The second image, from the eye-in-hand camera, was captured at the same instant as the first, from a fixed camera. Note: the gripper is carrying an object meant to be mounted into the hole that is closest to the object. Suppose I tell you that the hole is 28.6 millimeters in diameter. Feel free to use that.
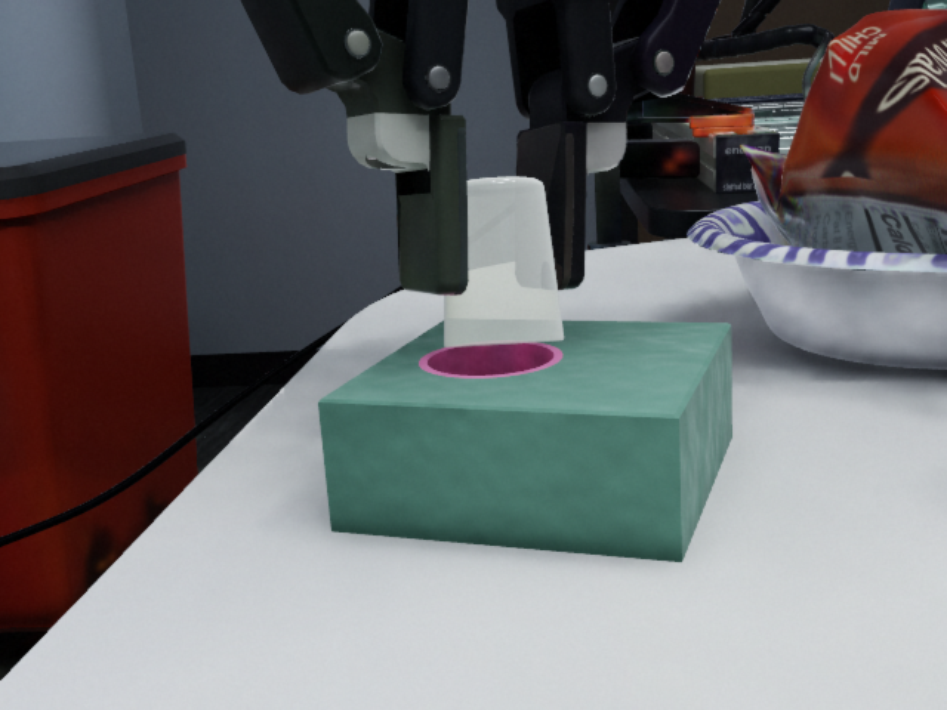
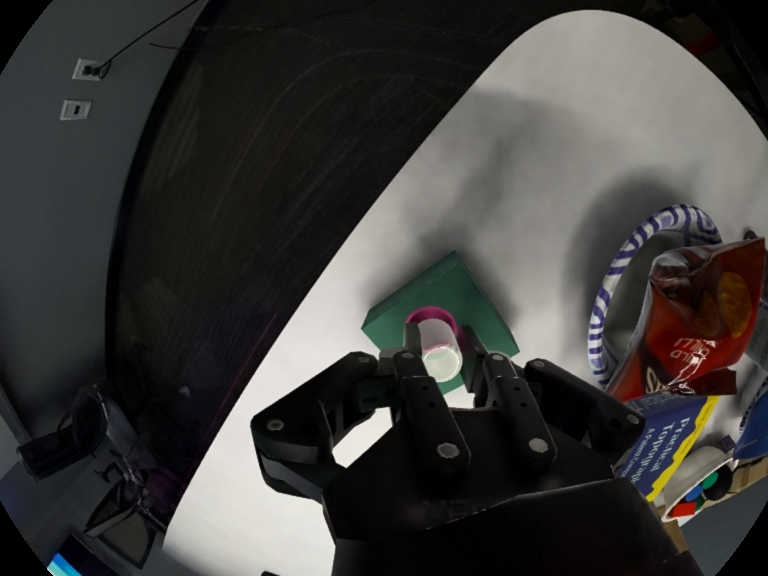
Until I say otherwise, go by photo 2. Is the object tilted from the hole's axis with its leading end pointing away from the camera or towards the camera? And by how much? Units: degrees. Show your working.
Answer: If it were straight, the object would be seen about 31° from end-on
It's seen about 21° from end-on
Its rear end leans 31 - 21 = 10° towards the camera, so its leading end points away from the camera
Answer: 10° away
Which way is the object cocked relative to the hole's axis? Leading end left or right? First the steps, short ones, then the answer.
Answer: Leading end at (432, 339)
30 mm back along its center line: (439, 359)
If it were straight, that would be at (431, 368)
The difference has a component of 7.7 px right
At about 1.93 px/mm, that's 7.7 / 1.93 = 4.0 mm
Its rear end leans asin(4.0 / 30) = 8° that way, so its leading end points left
Answer: Left
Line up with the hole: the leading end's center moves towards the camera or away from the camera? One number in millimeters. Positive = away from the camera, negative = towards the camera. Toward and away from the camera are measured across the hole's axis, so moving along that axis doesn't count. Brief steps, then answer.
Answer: Photo 2: leading end at (432, 339), hole at (430, 330)
Photo 1: leading end at (504, 343), hole at (490, 358)
Let g be the gap along the axis, d the offset away from photo 2's camera, and s the offset to the right in photo 2
s ≈ 1.0 mm
In photo 2 it looks 5.5 mm out along the axis: 0.49 g + 0.87 d = 5.5
In photo 1 it looks 3.0 mm out along the axis: 0.97 g - 0.21 d + 0.15 s = 3.0
Solving: g = 3.8 mm, d = 4.2 mm
Answer: -4.2
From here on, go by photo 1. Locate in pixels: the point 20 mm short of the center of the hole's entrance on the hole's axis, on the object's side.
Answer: (485, 271)
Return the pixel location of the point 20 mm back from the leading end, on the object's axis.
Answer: (498, 254)
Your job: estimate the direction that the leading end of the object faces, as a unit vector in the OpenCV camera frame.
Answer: [0.06, 1.00, 0.02]
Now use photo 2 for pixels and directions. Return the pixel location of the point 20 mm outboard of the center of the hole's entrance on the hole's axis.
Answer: (430, 348)
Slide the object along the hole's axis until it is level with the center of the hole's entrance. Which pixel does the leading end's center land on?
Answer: (432, 336)
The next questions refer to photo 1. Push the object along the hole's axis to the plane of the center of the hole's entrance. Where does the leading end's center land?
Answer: (505, 360)
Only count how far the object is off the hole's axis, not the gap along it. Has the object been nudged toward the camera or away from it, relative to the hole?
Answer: Toward it
